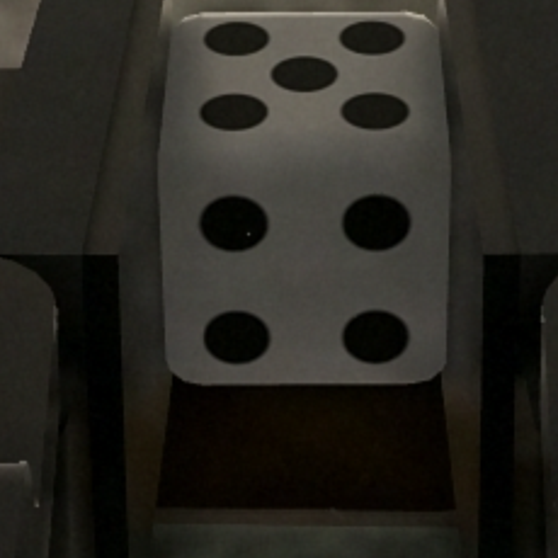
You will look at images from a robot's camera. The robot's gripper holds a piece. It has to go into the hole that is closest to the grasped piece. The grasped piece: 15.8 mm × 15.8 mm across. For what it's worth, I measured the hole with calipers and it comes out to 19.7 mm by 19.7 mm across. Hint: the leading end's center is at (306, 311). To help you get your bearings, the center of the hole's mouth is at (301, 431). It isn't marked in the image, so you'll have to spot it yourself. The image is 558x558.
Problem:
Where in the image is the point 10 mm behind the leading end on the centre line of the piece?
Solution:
(305, 164)
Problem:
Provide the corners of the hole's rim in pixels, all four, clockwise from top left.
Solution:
(141, 359), (475, 363), (484, 512), (107, 507)
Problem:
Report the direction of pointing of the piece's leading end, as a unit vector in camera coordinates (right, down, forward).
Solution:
[0.02, 0.85, 0.52]
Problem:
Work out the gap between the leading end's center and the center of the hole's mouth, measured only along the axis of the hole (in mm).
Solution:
5.4
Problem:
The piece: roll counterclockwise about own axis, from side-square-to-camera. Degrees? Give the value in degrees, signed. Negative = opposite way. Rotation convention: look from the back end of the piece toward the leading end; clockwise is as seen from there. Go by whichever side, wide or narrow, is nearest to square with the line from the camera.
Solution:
0
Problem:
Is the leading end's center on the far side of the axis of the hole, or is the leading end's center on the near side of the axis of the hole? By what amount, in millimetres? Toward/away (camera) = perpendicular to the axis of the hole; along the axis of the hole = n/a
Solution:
4.3 mm to the far side
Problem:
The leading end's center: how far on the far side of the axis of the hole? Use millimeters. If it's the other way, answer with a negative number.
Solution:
4.3
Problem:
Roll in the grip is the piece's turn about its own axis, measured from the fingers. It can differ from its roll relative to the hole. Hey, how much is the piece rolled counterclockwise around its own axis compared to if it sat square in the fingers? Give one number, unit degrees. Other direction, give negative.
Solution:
0
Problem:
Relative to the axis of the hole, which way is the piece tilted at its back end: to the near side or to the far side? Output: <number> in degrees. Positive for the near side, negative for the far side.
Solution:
15
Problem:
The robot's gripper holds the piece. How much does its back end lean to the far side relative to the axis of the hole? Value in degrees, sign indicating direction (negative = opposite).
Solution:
-15
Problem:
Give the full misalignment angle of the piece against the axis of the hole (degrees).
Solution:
15
